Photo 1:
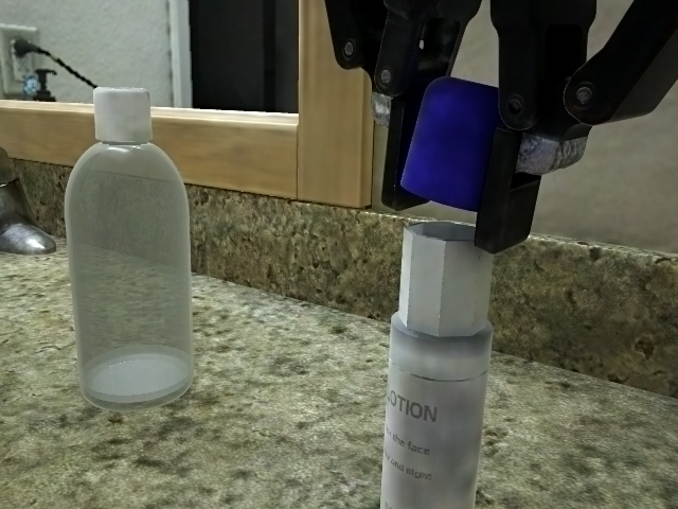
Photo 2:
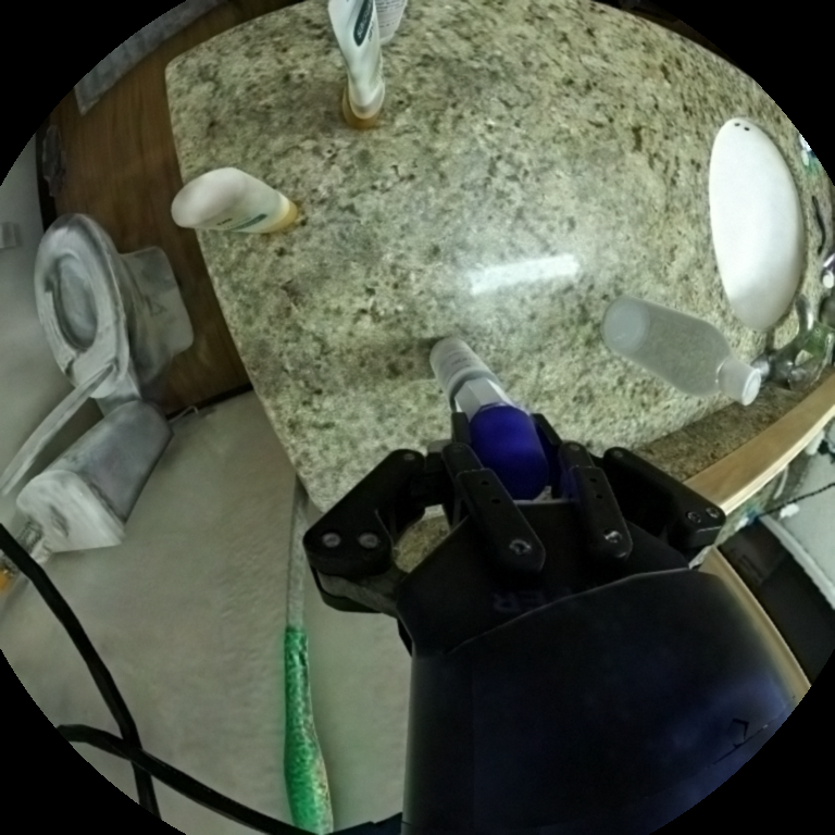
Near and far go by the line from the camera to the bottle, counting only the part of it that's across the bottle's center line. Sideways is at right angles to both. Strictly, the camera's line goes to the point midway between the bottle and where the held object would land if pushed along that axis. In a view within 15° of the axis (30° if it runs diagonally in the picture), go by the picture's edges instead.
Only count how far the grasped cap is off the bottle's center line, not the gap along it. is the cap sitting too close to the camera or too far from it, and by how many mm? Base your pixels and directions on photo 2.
too close to the camera, 1.9 mm
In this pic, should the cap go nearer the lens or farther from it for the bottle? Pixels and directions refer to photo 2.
Farther
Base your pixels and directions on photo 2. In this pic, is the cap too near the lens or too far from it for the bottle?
Too near
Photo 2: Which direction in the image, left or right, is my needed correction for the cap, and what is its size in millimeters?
Right, 0.7 mm
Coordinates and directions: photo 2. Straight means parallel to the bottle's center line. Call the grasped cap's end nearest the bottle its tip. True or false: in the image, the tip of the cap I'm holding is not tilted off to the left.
True
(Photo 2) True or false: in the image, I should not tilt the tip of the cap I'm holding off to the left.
False
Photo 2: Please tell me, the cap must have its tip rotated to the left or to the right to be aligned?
To the left.
